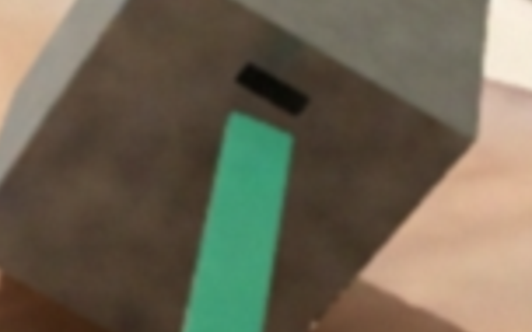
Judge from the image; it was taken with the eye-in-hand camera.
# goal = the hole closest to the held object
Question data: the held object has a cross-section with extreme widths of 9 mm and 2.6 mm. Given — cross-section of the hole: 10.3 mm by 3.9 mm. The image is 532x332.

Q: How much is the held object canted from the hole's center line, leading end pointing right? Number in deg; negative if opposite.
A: -1
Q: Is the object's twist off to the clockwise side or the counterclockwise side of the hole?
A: counterclockwise
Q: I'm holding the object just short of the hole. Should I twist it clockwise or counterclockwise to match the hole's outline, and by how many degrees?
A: Clockwise, 11 degrees.
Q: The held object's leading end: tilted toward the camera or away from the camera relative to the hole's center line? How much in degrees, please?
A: away, 12°
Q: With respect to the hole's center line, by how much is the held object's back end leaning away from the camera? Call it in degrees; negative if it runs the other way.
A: -12
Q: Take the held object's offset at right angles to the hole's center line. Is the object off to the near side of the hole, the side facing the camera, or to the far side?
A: far
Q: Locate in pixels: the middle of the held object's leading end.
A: (259, 129)
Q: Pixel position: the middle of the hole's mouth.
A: (272, 89)
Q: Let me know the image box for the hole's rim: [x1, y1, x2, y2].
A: [233, 61, 312, 118]
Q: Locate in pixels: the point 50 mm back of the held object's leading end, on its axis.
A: (228, 298)
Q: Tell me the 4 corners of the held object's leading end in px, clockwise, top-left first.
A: (232, 109), (294, 133), (287, 149), (225, 125)
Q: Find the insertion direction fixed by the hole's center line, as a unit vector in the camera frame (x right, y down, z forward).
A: [0.19, -0.60, 0.78]
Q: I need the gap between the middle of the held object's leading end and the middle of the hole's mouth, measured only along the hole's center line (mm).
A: 6 mm
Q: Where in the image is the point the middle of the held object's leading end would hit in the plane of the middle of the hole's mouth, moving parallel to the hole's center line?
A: (265, 103)
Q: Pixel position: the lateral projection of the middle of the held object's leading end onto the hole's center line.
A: (266, 115)
